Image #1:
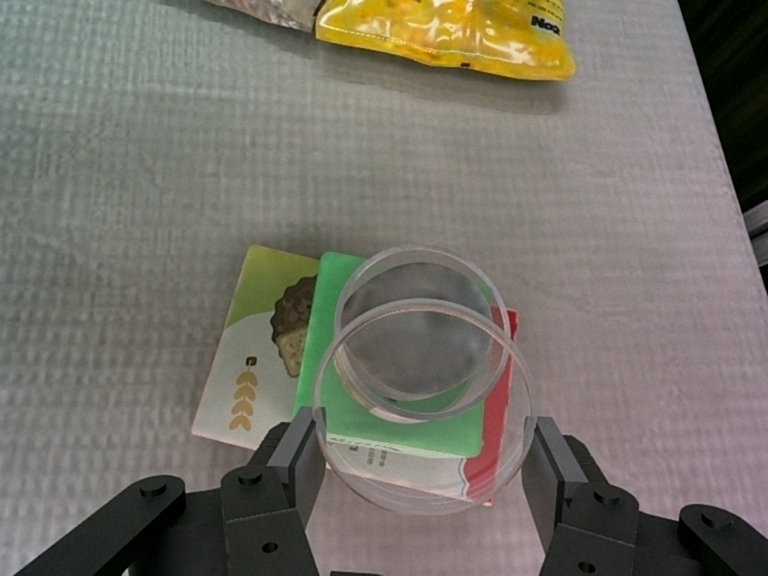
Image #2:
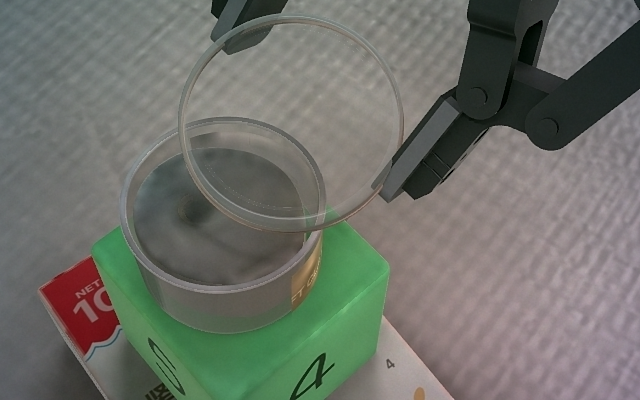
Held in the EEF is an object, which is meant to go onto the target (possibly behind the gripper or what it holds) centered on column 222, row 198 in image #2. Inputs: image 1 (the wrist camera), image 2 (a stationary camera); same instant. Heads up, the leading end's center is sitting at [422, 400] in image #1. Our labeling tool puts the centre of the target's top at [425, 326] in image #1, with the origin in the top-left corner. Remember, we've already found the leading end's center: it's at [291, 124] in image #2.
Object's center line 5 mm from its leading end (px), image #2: [290, 118]
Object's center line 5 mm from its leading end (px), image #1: [423, 393]
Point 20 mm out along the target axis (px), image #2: [217, 158]
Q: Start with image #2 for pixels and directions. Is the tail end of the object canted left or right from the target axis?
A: Left
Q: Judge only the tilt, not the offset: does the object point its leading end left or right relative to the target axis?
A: Right
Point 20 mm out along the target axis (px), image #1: [440, 310]
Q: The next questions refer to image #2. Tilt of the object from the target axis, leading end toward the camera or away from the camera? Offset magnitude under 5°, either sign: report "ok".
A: Away
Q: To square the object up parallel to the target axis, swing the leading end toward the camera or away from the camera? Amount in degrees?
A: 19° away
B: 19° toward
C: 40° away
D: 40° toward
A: B
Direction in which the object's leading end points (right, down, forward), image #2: [0.04, 0.22, 0.97]
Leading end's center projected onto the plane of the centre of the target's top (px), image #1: [413, 405]
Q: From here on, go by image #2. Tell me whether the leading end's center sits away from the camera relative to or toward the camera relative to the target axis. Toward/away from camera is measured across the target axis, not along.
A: Away
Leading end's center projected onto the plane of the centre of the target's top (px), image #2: [291, 150]
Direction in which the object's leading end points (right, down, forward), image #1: [0.03, 0.57, 0.82]
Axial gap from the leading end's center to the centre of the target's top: 13.1 mm
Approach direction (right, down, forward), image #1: [-0.15, 0.31, 0.94]
